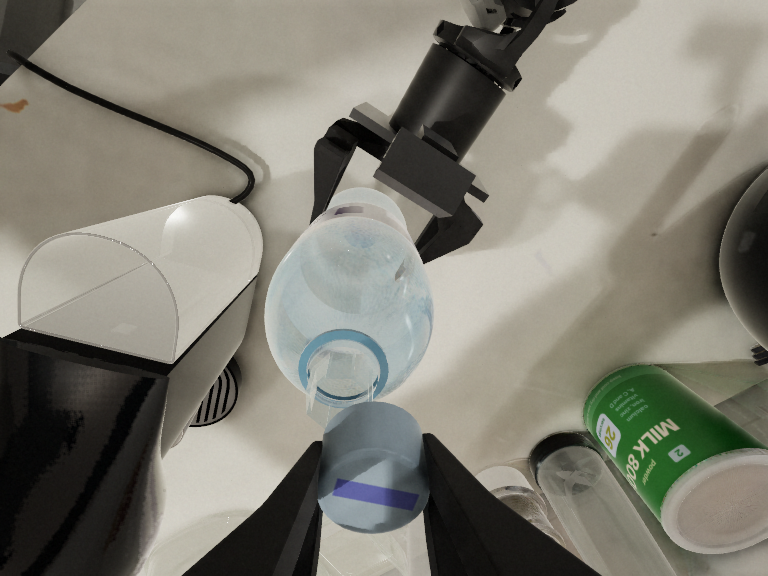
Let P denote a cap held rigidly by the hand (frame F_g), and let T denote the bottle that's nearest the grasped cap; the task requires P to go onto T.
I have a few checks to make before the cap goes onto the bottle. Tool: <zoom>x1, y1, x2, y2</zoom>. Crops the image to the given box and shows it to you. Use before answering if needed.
<zoom>240, 326, 490, 576</zoom>
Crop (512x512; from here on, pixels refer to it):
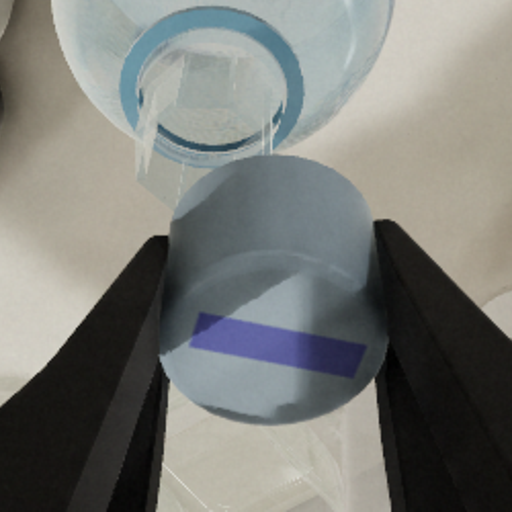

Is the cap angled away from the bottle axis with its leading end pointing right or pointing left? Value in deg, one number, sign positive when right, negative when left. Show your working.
Leading end at (272, 239)
10 mm back along its center line: (273, 298)
If it were straight, that would be at (272, 297)
The difference has a component of 0.6 px right
At about 7.91 px/mm, that's 0.6 / 7.91 = 0.1 mm
Its tail end leans asin(0.1 / 10) = 1° that way, so its leading end points left
So: -1

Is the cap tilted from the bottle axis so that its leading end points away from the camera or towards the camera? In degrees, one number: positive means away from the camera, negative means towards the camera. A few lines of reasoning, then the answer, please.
If it were straight, the cap would be seen about 42° from end-on
It's seen about 43° from end-on
Its tail end leans 43 - 42 = 1° away from the camera, so its leading end points towards the camera
So: -1

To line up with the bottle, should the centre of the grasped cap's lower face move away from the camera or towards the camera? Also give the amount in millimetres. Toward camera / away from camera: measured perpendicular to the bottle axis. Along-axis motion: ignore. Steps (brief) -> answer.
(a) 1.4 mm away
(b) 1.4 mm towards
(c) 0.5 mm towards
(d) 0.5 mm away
Leading end at (272, 239), bottle at (203, 158)
Gap along the axis ≈ 15.2 mm
Pushed straight on, it lands at (272, 169)
Its miss has a component of 7.6 px away from the camera
Scale that way ≈ 5.33 px/mm
Offset = 7.6 / 5.33 = 1.4 mm
So: b

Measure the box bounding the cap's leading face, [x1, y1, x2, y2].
[169, 154, 374, 317]

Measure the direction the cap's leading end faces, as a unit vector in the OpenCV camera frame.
[-0.04, -0.35, 0.93]

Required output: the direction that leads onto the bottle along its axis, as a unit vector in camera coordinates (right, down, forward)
[-0.03, -0.34, 0.94]

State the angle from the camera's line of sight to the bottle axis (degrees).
37

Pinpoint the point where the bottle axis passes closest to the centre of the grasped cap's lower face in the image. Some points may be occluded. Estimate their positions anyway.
(194, 228)
